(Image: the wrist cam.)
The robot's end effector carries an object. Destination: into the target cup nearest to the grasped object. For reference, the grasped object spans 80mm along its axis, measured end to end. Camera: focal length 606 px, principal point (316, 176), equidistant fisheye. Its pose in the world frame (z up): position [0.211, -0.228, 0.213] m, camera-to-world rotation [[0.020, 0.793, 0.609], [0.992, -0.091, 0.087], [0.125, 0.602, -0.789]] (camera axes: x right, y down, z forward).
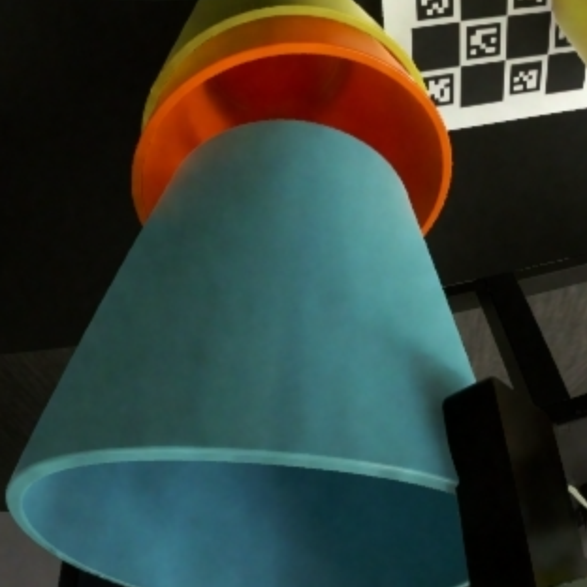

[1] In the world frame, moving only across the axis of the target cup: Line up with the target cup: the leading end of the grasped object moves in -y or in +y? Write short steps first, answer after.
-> Move right ≈ 2.8 mm, along [-0.06, 1.00, 0.00]
Move away from the camera ≈ -3.6 mm, along [1.00, 0.06, 0.00]
y: 2.8 × 1.0 + -3.6 × 0.06 = 2.6 mm
Answer: +y
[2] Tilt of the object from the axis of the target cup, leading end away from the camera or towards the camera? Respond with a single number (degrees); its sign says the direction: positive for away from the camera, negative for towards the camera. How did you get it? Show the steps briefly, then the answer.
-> If it were straight, the object would be seen about 42° from end-on
It's seen about 41° from end-on
Its back end leans 42 - 41 = 1° towards the camera, so its leading end points away from the camera
Answer: 1
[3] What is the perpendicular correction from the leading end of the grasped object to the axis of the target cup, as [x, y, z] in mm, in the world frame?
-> [-3.8, 2.6, 0.0]
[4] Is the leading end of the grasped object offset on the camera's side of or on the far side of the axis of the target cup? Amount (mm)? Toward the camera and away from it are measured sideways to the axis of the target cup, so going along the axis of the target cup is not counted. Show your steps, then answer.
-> Leading end at (287, 220), target cup at (295, 192)
Gap along the axis ≈ 5.5 mm
Pushed straight in, it lands at (285, 205)
Its miss has a component of 11.5 px away from the camera
Scale that way ≈ 3.2 px/mm
Offset = 11.5 / 3.2 = 3.6 mm
Answer: 3.6 mm to the far side
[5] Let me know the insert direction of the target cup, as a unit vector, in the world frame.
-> [0.00, 0.00, -1.00]
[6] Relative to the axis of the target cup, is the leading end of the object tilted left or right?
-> right
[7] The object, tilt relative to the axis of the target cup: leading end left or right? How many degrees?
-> 8° right
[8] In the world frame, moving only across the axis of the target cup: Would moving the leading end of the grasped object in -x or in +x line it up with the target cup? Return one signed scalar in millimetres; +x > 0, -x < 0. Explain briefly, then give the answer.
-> Move right ≈ 2.8 mm, along [-0.06, 1.00, 0.00]
Move away from the camera ≈ -3.6 mm, along [1.00, 0.06, 0.00]
x: 2.8 × -0.06 + -3.6 × 1.0 = -3.8 mm
Answer: -3.8
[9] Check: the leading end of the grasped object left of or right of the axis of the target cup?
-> left
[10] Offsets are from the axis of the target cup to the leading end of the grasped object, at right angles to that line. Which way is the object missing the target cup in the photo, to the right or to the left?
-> It's missing it to the left.
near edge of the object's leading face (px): (271, 116)
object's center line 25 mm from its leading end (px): (280, 300)
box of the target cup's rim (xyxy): [142, 56, 441, 295]
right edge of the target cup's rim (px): (443, 171)
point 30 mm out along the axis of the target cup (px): (309, 285)
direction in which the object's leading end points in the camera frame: [0.02, -0.60, 0.80]
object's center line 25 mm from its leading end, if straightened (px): (298, 300)
